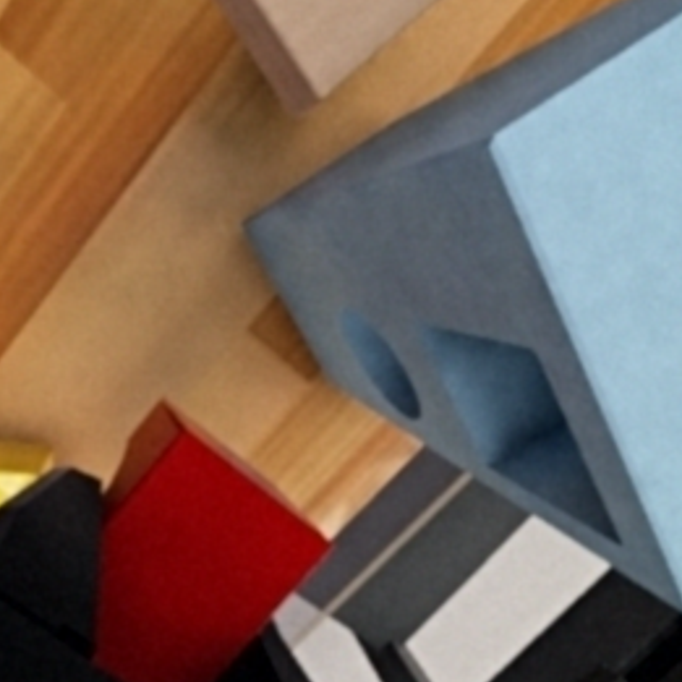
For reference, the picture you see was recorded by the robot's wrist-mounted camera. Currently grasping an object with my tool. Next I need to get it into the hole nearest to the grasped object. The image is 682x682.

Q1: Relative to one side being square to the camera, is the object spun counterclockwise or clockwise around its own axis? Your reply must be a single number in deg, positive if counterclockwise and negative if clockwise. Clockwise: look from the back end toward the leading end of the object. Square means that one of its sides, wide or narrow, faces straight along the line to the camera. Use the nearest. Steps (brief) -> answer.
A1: Across its leading end, its midline runs from (171,408) to (302,512)
Square to the camera, that would run from (172,406) to (310,520)
So it's rolled about 21° clockwise
Answer: -21

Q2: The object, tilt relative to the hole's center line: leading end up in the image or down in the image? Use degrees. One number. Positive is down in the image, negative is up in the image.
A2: -19

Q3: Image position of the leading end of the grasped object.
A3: (239,461)

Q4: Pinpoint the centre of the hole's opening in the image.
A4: (504,420)

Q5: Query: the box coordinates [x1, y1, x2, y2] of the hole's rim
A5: [412, 320, 625, 548]

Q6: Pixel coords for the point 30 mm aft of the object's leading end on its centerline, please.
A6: (128,593)

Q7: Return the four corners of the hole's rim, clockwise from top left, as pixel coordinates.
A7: (412,320), (534,348), (625,548), (485,465)

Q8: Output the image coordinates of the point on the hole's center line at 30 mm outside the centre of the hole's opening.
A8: (331,517)

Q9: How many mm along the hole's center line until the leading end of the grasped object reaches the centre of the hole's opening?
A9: 38.0 mm

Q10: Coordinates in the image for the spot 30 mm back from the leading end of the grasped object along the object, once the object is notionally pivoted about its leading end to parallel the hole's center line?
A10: (92,549)

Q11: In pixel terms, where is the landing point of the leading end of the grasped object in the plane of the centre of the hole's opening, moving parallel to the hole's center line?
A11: (446,338)
